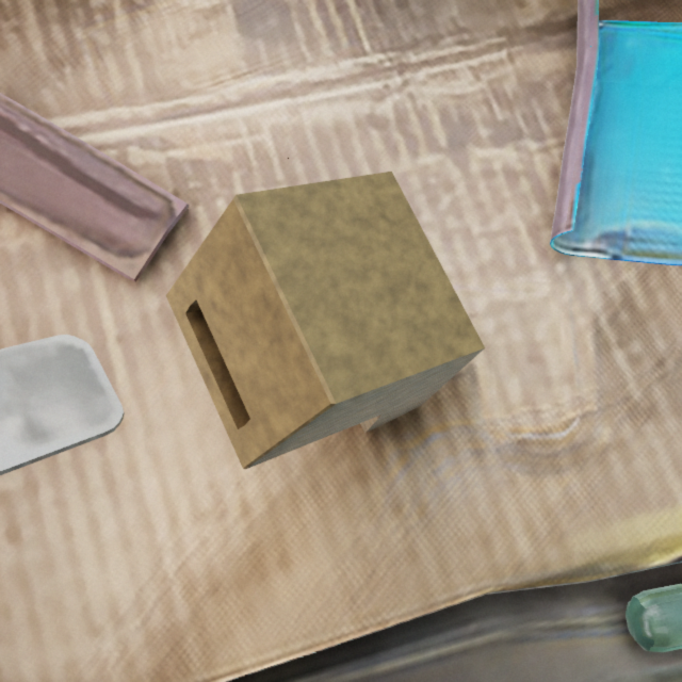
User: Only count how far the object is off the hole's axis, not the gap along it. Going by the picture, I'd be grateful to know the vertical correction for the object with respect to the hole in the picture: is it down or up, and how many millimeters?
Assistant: Down, 3.7 mm
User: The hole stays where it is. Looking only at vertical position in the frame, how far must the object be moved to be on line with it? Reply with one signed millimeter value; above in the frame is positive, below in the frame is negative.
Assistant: -3.7 mm
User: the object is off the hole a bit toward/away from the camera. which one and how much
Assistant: toward, 8.8 mm
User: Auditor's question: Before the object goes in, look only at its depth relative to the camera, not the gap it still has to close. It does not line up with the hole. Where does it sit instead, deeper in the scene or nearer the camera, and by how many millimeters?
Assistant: Nearer the camera, 8.8 mm
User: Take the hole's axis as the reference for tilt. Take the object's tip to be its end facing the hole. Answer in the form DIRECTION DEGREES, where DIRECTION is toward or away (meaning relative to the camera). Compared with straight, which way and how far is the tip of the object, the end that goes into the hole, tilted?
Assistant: toward 4
